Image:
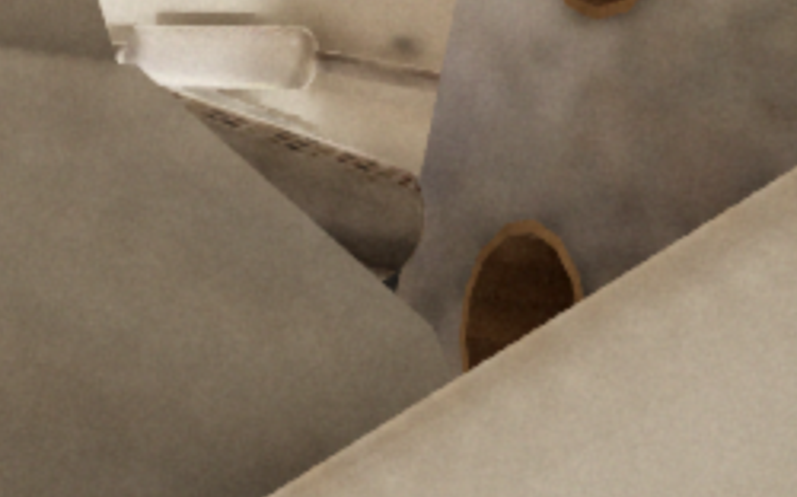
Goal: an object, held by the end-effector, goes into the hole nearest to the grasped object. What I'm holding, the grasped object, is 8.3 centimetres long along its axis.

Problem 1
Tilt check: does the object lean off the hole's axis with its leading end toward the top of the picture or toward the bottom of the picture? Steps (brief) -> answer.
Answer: Leading end at [397, 226]
10 mm back along its center line: [266, 186]
If it were straight, that would be at [249, 209]
The difference has a component of 24.0 px toward the top of the picture
At about 16.31 px/mm, that's 24.0 / 16.31 = 1.5 mm
Its rear end leans asin(1.5 / 10) = 9° that way, so its leading end points toward the bottom of the picture
So: Down

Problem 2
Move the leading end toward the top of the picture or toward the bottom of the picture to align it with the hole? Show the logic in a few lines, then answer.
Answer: Leading end at [397, 226], hole at [518, 332]
Gap along the axis ≈ 6.2 mm
Pushed straight in, it lands at [486, 237]
Its miss has a component of 91.4 px toward the top of the picture
Scale that way ≈ 16.36 px/mm
Offset = 91.4 / 16.36 = 5.6 mm
So: Down

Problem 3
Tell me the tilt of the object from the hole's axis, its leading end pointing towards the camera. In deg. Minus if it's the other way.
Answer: -11

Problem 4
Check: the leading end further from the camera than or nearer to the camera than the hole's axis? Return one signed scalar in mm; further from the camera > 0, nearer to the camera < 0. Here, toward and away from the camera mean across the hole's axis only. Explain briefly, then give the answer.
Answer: Leading end at [397, 226], hole at [518, 332]
Gap along the axis ≈ 6.2 mm
Pushed straight in, it lands at [486, 237]
Its miss has a component of 34.7 px further from the camera
Scale that way ≈ 8.43 px/mm
Offset = 34.7 / 8.43 = 4.1 mm
So: 4.1

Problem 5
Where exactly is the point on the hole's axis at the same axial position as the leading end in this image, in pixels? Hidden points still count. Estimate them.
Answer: [425, 322]
